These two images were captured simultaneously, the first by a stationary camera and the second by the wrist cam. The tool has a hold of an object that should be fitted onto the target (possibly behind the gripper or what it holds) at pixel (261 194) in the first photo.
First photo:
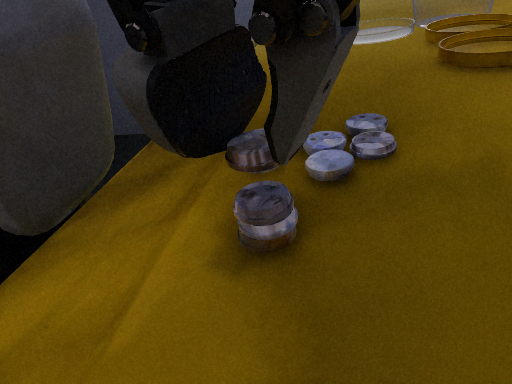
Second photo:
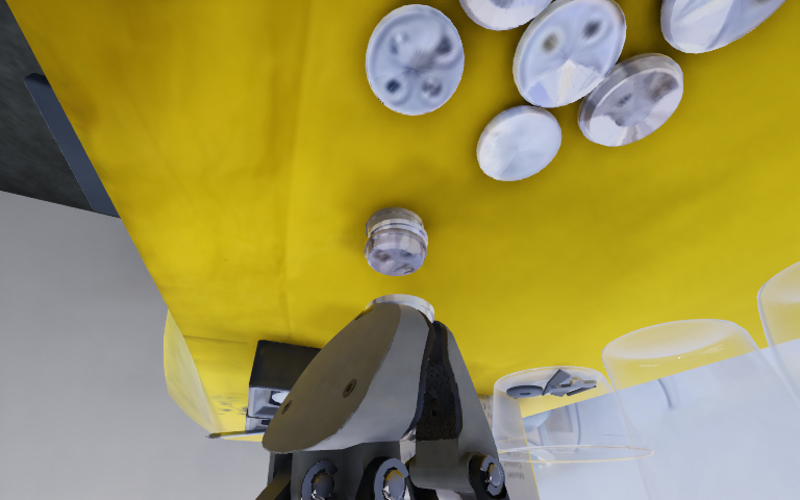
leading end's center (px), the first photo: [260, 156]
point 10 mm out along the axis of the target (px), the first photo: [257, 174]
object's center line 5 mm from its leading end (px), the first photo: [257, 144]
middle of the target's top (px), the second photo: [395, 260]
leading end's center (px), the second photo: [399, 310]
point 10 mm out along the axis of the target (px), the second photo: [394, 281]
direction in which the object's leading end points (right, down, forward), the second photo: [0.03, -0.78, 0.63]
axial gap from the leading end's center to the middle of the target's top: 20.0 mm
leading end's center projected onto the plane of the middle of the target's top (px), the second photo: [400, 267]
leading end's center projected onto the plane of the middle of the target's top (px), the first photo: [268, 199]
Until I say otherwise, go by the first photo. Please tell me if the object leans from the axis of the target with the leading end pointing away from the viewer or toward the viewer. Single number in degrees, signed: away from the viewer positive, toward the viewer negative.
-1
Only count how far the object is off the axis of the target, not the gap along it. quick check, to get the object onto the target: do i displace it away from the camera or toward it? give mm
away from the camera, 5.0 mm
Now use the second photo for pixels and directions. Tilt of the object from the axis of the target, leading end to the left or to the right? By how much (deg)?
right, 1°
